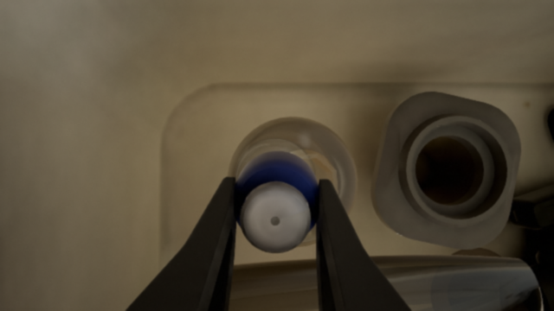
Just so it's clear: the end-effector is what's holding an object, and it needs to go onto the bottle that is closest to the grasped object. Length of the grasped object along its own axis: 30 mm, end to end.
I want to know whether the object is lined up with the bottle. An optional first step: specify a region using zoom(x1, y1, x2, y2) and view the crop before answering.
zoom(160, 90, 350, 280)
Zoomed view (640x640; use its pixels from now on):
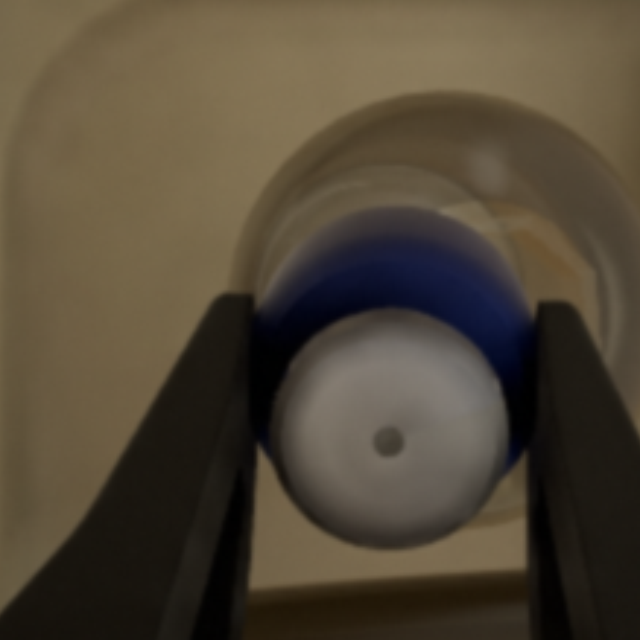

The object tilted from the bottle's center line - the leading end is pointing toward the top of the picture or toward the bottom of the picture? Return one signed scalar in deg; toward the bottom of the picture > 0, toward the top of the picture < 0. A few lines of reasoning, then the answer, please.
Leading end at (395, 341)
30 mm back along its center line: (388, 442)
If it were straight, that would be at (420, 356)
The difference has a component of 86.6 px toward the bottom of the picture
At about 13.15 px/mm, that's 86.6 / 13.15 = 6.6 mm
Its rear end leans asin(6.6 / 30) = 13° that way, so its leading end points toward the top of the picture
Answer: -13

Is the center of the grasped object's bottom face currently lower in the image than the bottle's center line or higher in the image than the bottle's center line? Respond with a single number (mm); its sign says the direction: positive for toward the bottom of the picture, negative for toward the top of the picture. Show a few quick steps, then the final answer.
Leading end at (395, 341), bottle at (498, 318)
Gap along the axis ≈ 3.5 mm
Pushed straight on, it lands at (393, 340)
Its miss has a component of 22.2 px toward the bottom of the picture
Scale that way ≈ 10.23 px/mm
Offset = 22.2 / 10.23 = 2.2 mm
Answer: 2.2

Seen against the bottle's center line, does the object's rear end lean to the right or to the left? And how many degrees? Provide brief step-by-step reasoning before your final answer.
Leading end at (395, 341)
30 mm back along its center line: (388, 442)
If it were straight, that would be at (420, 356)
The difference has a component of 31.3 px to the left
At about 13.13 px/mm, that's 31.3 / 13.13 = 2.4 mm
Its rear end leans asin(2.4 / 30) = 5° that way, so its leading end points to the right
Answer: left, 5 degrees
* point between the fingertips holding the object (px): (394, 335)
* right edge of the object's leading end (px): (534, 344)
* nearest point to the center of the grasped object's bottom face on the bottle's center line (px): (503, 318)
